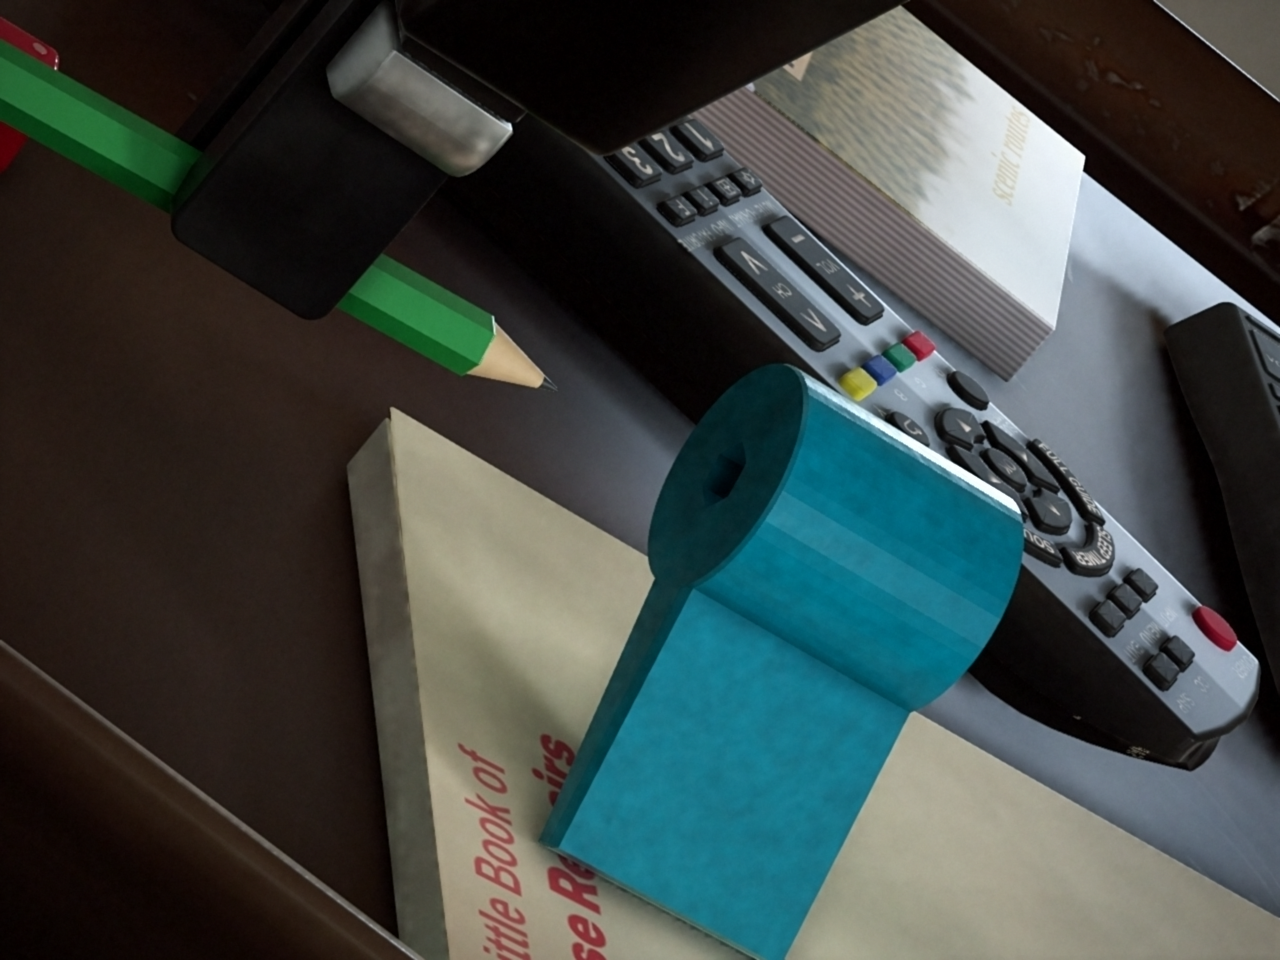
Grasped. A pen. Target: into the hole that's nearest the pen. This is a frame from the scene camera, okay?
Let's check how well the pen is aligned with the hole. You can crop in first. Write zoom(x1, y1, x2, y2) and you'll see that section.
zoom(380, 210, 900, 730)
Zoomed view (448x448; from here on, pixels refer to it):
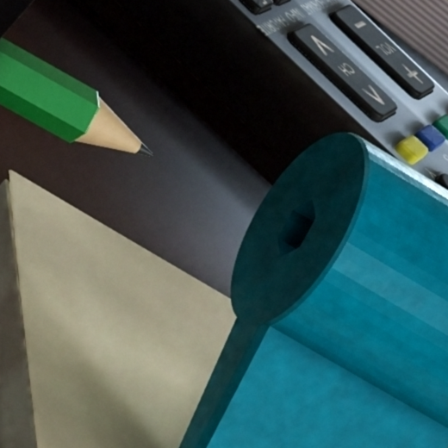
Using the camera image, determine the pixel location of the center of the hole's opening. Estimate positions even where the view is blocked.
[296, 228]
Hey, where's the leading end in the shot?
[152, 155]
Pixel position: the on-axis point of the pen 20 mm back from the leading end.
[30, 87]
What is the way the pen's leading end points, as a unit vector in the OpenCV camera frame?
[0.80, 0.45, 0.39]
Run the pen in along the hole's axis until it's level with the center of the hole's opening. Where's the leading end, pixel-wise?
[288, 235]
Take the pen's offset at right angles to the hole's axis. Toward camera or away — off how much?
0.9 mm away from the camera.
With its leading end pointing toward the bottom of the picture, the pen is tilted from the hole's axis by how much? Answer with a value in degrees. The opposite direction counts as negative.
-1
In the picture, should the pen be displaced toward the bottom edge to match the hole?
No
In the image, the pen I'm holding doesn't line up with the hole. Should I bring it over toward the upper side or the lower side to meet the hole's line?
upper
